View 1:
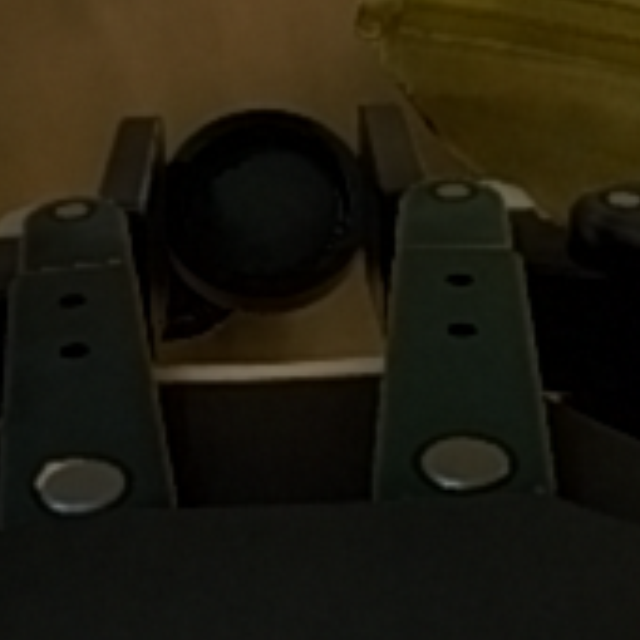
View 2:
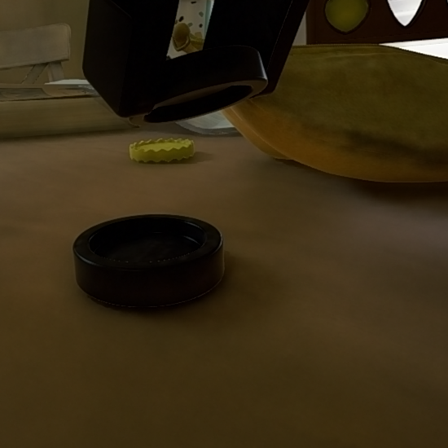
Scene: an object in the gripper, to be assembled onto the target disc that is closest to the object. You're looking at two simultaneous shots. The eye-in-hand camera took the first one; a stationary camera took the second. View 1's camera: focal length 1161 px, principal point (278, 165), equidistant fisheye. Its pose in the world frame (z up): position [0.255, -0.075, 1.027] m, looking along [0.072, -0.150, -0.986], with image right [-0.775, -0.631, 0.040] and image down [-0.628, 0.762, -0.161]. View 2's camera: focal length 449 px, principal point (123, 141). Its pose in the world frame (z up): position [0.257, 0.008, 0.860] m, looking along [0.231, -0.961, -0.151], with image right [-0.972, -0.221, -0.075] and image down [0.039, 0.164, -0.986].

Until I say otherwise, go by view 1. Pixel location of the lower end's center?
(264, 220)

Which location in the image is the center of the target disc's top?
(166, 251)

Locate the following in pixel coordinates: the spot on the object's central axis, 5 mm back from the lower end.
(264, 205)

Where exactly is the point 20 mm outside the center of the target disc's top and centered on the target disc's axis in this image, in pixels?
(159, 240)

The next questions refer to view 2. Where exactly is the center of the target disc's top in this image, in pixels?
(146, 236)

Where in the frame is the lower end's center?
(197, 105)

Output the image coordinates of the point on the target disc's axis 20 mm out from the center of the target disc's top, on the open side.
(140, 143)

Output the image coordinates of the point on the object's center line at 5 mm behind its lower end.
(191, 84)

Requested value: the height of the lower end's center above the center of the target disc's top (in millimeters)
26.1 mm

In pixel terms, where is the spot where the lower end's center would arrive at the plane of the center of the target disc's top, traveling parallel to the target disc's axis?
(203, 217)

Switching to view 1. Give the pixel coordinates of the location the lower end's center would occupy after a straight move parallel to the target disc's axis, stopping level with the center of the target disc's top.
(260, 237)

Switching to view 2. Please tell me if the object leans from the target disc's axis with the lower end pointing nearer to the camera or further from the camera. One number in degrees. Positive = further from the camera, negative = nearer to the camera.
-17

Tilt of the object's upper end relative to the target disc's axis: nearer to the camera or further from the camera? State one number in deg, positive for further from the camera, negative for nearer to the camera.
+17

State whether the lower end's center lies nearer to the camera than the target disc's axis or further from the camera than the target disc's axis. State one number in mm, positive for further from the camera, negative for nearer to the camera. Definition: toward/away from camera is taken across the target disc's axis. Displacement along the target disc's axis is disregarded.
+10.8

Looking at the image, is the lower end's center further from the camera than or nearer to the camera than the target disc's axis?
further

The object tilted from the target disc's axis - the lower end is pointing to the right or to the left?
right

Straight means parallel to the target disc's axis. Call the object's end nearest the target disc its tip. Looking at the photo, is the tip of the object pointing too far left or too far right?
It's pointing too far right.

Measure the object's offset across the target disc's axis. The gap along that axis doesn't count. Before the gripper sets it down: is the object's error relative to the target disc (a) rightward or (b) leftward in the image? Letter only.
a

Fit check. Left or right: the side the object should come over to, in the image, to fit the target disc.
Left
